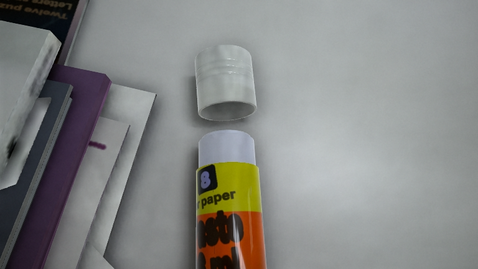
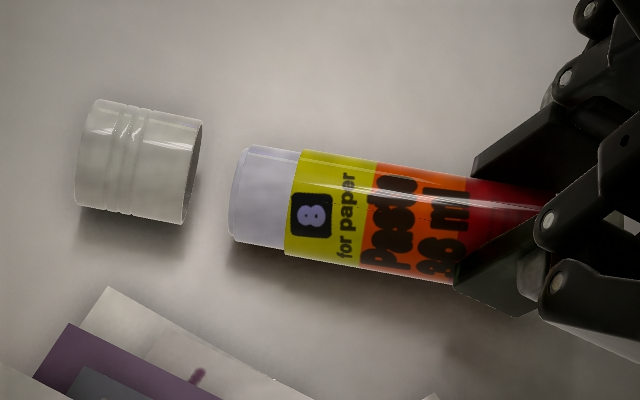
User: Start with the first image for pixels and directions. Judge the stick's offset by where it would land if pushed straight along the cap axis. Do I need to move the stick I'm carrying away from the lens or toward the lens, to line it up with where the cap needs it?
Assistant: I need to move it toward the lens.
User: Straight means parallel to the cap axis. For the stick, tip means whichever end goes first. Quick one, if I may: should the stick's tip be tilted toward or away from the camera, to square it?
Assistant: Toward
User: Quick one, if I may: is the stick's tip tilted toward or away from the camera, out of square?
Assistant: Away
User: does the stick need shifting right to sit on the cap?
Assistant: yes
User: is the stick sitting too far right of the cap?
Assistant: no
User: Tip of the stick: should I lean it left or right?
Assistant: Left.
